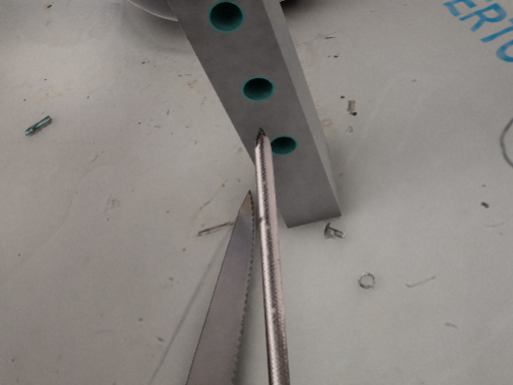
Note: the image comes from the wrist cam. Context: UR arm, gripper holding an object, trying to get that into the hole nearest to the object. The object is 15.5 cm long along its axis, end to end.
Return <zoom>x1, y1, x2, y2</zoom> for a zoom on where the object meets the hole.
<zoom>160, 20, 360, 220</zoom>
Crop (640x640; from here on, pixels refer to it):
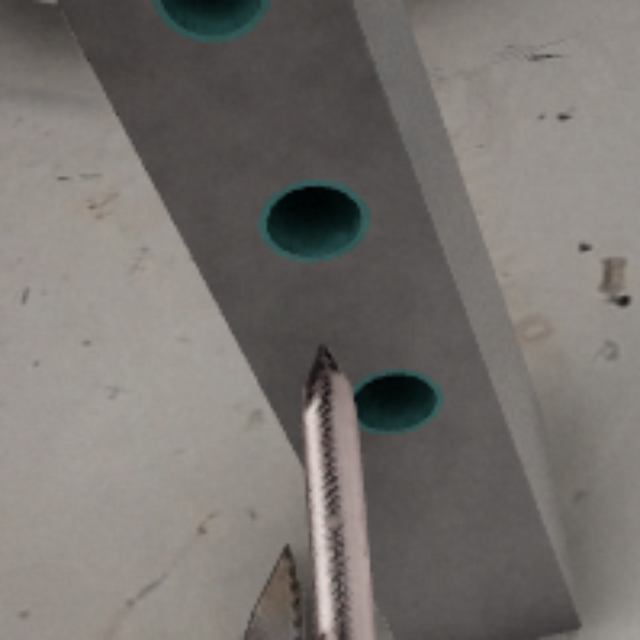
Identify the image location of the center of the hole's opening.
x=314, y=222
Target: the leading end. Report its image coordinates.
x=323, y=348
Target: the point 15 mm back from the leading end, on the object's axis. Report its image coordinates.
x=334, y=507
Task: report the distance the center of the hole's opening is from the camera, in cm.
15.4 cm
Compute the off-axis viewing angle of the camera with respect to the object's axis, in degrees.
57
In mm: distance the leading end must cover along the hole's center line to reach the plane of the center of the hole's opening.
19 mm
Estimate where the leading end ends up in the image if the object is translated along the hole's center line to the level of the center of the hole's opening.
x=312, y=204
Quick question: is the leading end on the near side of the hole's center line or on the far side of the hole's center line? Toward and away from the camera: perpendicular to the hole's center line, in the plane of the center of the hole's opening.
Near side
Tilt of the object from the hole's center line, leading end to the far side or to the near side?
Near side
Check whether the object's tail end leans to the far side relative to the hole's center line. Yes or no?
Yes
